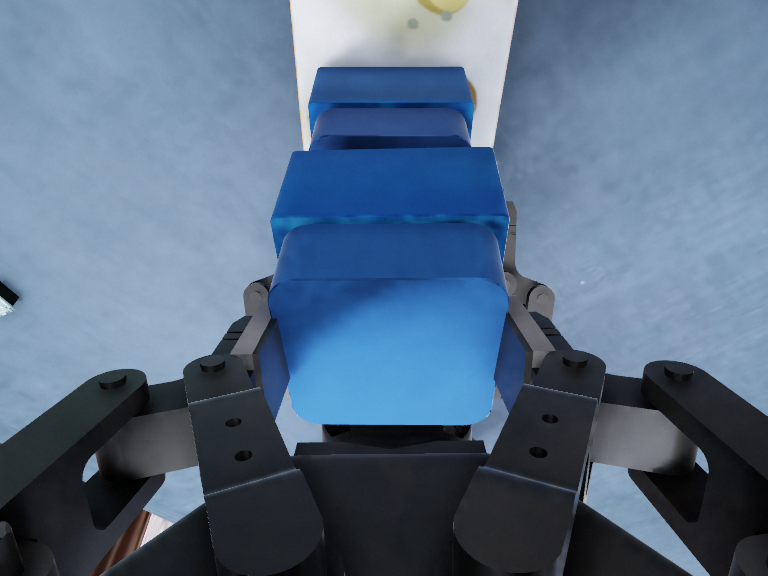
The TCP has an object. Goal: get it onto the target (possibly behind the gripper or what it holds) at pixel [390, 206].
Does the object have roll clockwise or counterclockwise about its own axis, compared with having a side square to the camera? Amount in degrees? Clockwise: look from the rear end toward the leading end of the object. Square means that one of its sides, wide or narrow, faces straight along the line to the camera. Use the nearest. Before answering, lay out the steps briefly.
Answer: Across its leading end, its midline runs from (303, 232) to (485, 231)
Square to the camera, that would run from (303, 229) to (484, 234)
So it's rolled about 3° counterclockwise
=> 3° counterclockwise

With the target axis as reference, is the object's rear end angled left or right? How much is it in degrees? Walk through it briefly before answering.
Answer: Leading end at (393, 231)
50 mm back along its center line: (390, 336)
If it were straight, that would be at (394, 335)
The difference has a component of 3.3 px left
At about 3.53 px/mm, that's 3.3 / 3.53 = 0.9 mm
Its rear end leans asin(0.9 / 50) = 1° that way, so its leading end points right
=> 1° left

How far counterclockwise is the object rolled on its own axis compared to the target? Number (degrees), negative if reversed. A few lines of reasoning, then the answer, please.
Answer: Across its leading end, its midline runs from (303, 232) to (485, 231)
Matched to the target, that would run from (303, 230) to (485, 233)
So it's rolled about 1° counterclockwise
=> 1

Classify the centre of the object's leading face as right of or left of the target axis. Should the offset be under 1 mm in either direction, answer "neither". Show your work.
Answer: Leading end at (393, 231), target at (390, 206)
Gap along the axis ≈ 20.7 mm
Pushed straight on, it lands at (393, 200)
Its miss has a component of 3.5 px right
Scale that way ≈ 2.62 px/mm
Offset = 3.5 / 2.62 = 1.3 mm
=> Right

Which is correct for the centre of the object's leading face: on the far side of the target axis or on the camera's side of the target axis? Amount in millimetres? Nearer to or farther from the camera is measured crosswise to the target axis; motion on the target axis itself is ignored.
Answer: 3.0 mm to the camera's side

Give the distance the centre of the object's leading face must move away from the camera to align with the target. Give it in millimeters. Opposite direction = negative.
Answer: 3.0
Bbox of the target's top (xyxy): [304, 134, 475, 267]
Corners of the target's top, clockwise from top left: (304, 134), (475, 134), (461, 267), (319, 266)
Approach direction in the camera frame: [0.01, -0.66, 0.75]
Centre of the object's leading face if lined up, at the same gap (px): (390, 238)
